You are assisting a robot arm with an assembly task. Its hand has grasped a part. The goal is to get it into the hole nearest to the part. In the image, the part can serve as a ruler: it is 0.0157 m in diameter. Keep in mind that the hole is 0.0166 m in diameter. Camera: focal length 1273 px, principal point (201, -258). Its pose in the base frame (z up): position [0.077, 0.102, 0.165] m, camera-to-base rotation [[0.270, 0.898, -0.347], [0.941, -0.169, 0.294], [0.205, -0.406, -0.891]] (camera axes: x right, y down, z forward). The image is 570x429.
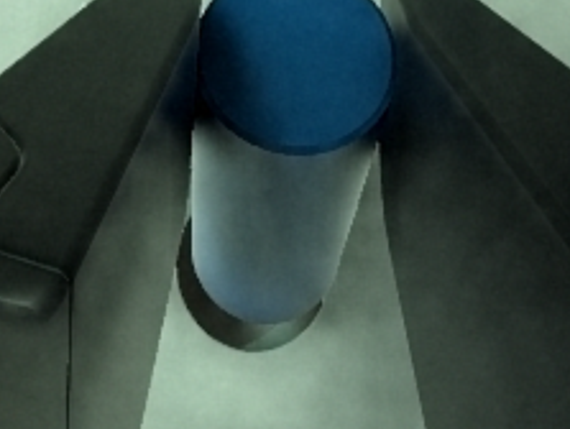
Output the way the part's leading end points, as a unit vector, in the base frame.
[0.28, 0.12, -0.95]
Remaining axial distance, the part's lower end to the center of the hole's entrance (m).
Hard to tell from nearly end-on: probably 0.0000 to 0.0070 m. A look from the side would settle it.
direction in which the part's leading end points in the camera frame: [-0.01, 0.62, 0.79]
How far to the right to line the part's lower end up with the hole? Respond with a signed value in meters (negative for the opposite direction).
-0.0005
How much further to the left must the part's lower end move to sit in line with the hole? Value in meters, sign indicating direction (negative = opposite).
0.0005
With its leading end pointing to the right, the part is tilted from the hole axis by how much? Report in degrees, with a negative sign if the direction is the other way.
11
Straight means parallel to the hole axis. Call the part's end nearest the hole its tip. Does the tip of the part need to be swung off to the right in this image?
No.
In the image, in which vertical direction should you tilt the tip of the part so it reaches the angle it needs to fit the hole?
Up
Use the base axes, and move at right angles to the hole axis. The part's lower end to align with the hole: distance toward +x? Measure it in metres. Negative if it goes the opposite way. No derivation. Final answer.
0.0014
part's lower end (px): (265, 247)
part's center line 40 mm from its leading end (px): (288, 98)
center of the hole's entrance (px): (254, 264)
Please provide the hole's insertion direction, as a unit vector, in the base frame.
[0.00, 0.00, -1.00]
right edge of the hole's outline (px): (329, 265)
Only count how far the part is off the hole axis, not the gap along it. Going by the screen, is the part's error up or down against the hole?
The error is up on the screen.
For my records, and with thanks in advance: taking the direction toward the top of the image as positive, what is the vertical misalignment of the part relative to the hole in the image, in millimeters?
+1.6 mm
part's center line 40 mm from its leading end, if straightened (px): (391, 220)
